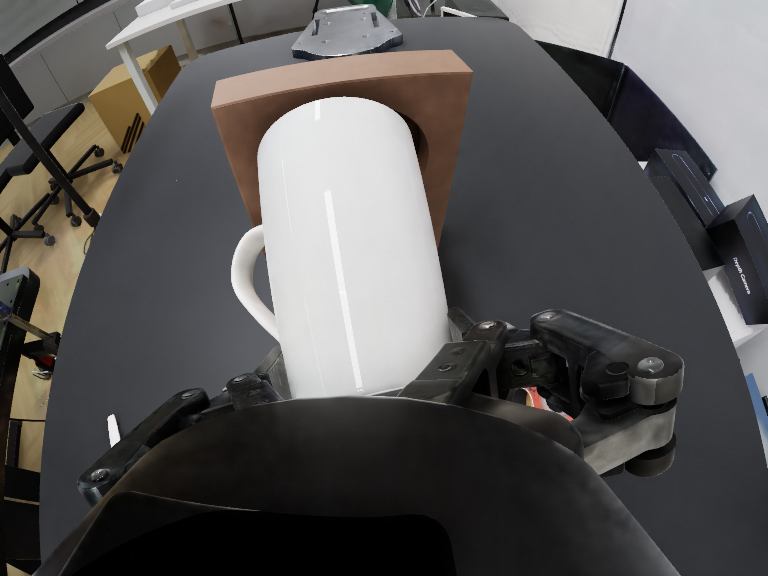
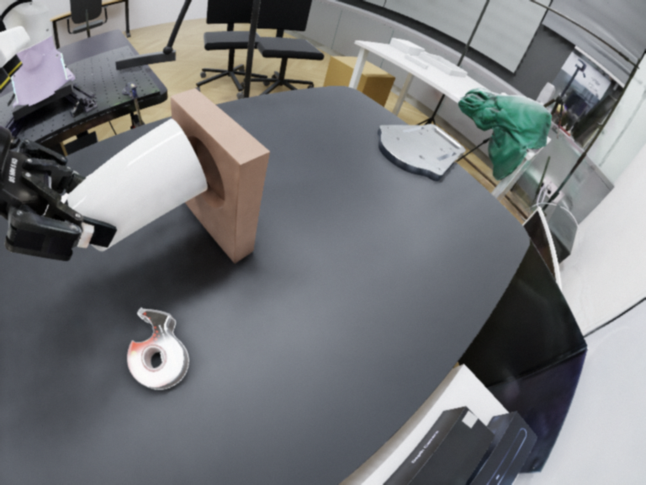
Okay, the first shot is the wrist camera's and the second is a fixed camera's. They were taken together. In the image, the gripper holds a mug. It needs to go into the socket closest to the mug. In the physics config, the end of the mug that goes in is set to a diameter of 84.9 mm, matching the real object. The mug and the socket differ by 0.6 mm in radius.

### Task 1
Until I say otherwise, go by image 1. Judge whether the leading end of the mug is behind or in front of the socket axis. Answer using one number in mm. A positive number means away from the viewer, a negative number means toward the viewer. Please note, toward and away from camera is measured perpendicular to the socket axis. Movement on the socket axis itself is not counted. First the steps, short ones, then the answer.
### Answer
Image 1: leading end at [335, 154], socket at [361, 167]
Image 2: leading end at [188, 154], socket at [202, 173]
Let g be the gap along the axis, d the offset away from image 1's camera, and s the offset to the right in image 1
s ≈ -11.8 mm
In image 1 it looks -11.4 mm out along the axis: 0.66 g + 0.75 d + 0.03 s = -11.4
In image 2 it looks 6.3 mm out along the axis: 0.94 g + 0.21 d - 0.27 s = 6.3
Solving: g = 8.2 mm, d = -22.0 mm
Answer: -22.0
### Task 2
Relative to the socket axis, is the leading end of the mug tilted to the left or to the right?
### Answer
right
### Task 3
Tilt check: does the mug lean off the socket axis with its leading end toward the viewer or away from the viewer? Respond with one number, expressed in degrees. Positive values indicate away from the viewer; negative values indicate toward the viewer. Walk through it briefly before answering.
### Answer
Leading end at [335, 154]
50 mm back along its center line: [348, 232]
If it were straight, that would be at [353, 220]
The difference has a component of 11.8 px away from the viewer
At about 1.38 px/mm, that's 11.8 / 1.38 = 8.6 mm
Its back end leans asin(8.6 / 50) = 10° that way, so its leading end points toward the viewer
Answer: -10
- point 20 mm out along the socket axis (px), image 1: [368, 189]
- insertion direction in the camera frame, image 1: [-0.25, -0.83, 0.50]
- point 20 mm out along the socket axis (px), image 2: [186, 181]
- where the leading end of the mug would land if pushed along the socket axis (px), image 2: [195, 151]
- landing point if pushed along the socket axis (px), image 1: [333, 146]
